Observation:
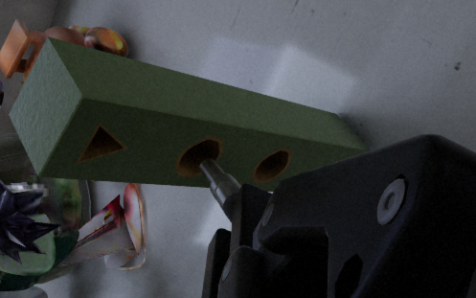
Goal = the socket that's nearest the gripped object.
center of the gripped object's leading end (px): (207, 165)
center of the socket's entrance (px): (200, 157)
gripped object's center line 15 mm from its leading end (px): (227, 190)
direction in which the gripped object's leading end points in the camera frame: [-0.51, -0.54, 0.67]
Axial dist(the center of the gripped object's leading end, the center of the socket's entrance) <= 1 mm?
no
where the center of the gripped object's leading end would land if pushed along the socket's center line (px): (199, 153)
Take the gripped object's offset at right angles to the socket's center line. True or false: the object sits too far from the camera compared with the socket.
False
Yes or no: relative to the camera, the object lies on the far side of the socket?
No
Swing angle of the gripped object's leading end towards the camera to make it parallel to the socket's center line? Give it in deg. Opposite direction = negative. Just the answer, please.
12
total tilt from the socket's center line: 13°
